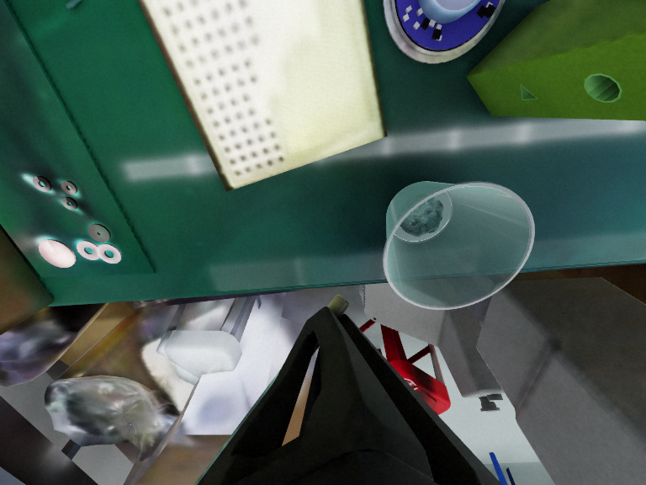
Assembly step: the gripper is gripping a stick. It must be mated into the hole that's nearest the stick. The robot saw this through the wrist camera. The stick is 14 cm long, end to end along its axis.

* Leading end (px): (343, 298)
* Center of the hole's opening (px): (601, 88)
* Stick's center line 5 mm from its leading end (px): (337, 306)
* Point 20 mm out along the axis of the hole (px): (543, 135)
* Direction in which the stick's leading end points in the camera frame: [0.61, -0.77, 0.17]
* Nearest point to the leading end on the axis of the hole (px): (341, 296)
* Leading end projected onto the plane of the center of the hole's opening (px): (605, 91)
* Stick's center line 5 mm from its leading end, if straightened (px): (336, 304)
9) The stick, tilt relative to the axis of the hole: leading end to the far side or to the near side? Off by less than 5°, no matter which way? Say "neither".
Far side
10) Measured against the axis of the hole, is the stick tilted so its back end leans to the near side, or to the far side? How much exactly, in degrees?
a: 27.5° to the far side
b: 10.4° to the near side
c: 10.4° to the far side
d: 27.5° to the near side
d
